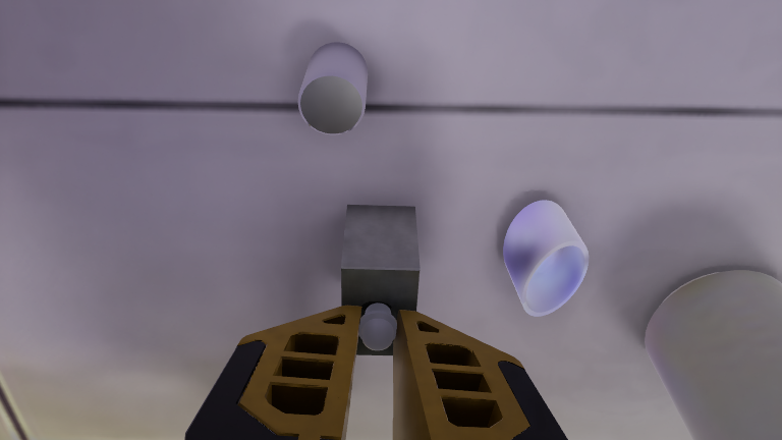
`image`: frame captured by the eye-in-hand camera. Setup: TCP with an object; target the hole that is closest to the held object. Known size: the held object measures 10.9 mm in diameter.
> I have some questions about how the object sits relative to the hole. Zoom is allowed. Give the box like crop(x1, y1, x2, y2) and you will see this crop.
crop(320, 270, 430, 380)
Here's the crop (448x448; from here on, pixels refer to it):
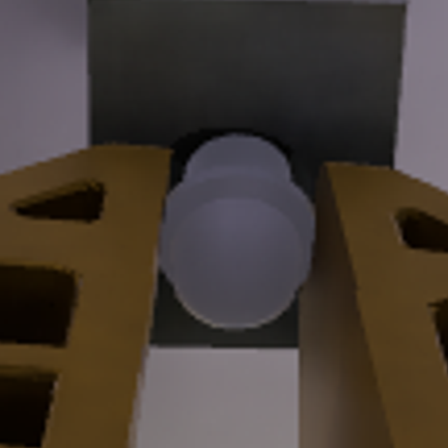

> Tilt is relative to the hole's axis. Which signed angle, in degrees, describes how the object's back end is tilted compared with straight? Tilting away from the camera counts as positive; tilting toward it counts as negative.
-7°

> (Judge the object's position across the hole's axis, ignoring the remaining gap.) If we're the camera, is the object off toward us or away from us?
toward us

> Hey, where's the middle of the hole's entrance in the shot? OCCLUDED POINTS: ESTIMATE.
[228, 191]

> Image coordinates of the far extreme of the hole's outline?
[227, 253]

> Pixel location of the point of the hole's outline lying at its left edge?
[143, 190]

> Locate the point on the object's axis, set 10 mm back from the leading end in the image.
[236, 269]

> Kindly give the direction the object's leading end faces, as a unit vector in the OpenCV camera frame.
[-0.01, -0.45, 0.89]

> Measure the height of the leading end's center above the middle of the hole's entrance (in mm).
0.6

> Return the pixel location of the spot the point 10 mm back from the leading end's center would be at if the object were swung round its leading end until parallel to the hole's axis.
[236, 283]

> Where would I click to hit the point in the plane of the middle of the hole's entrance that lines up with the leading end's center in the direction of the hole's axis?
[238, 173]
